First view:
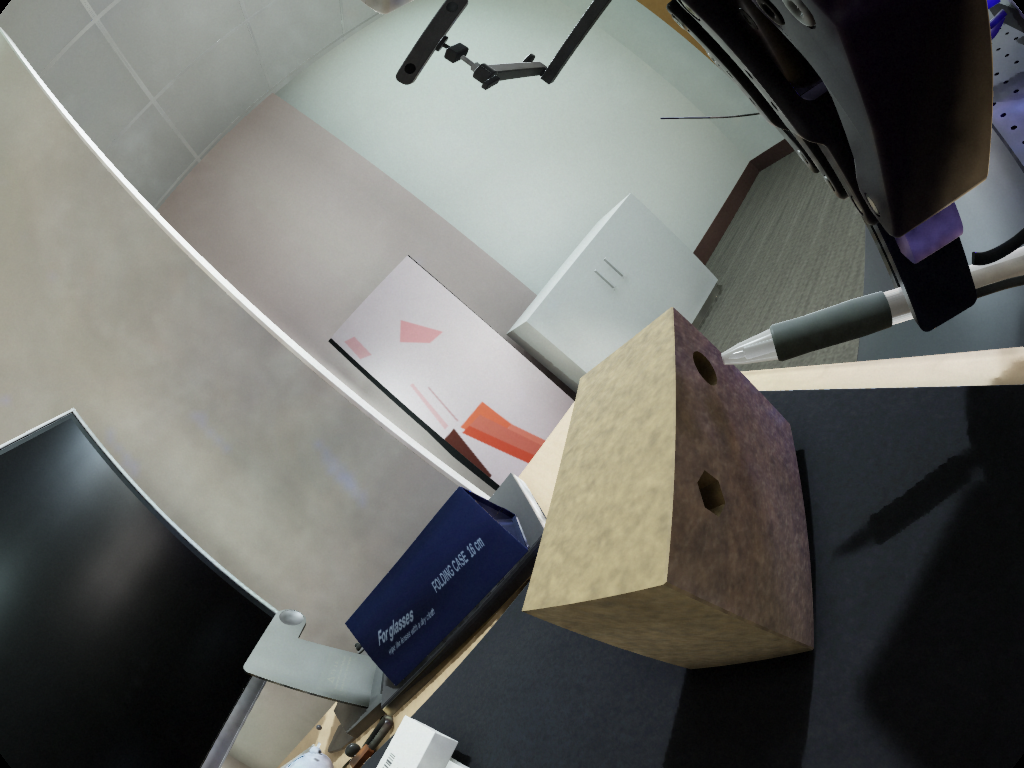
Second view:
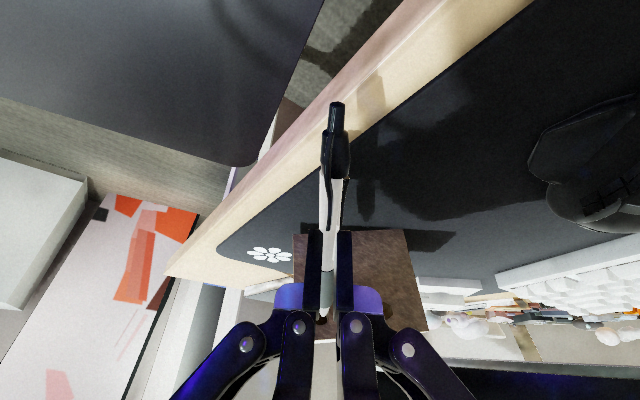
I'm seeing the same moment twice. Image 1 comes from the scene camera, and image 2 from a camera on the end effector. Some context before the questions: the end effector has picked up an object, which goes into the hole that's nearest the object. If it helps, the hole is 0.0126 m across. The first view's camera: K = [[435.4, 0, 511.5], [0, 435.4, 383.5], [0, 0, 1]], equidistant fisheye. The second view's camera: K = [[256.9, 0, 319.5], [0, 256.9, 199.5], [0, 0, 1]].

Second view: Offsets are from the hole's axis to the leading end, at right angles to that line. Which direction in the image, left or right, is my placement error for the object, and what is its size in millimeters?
Right, 2 mm
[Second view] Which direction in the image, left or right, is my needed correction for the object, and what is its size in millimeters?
Left, 2 mm
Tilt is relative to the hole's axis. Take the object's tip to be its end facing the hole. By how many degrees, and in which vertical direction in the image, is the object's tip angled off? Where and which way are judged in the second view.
20° down
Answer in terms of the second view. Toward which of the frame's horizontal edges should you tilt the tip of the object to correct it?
Toward the top edge
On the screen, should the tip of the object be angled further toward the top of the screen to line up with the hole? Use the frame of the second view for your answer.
Yes
